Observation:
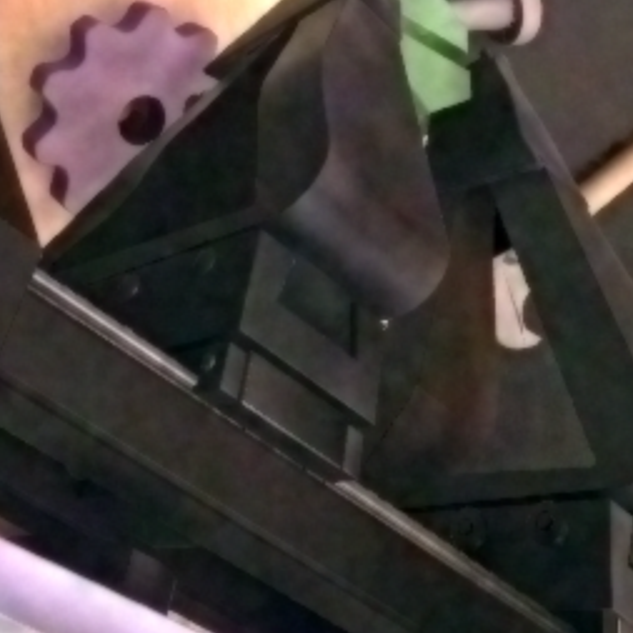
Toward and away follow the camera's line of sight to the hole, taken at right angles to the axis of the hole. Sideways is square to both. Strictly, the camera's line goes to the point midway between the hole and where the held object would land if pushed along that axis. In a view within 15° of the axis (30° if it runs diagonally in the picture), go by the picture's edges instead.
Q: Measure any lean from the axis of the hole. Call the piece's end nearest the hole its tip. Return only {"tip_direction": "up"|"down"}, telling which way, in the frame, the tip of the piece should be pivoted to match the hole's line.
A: {"tip_direction": "up"}

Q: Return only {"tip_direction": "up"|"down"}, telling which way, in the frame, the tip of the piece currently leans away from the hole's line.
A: {"tip_direction": "down"}

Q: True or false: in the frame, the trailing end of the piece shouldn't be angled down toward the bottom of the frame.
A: False

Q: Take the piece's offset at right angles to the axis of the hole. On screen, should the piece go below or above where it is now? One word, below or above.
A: below

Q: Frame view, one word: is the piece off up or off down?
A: up

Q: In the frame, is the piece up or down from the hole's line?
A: It's up from the line in the frame.
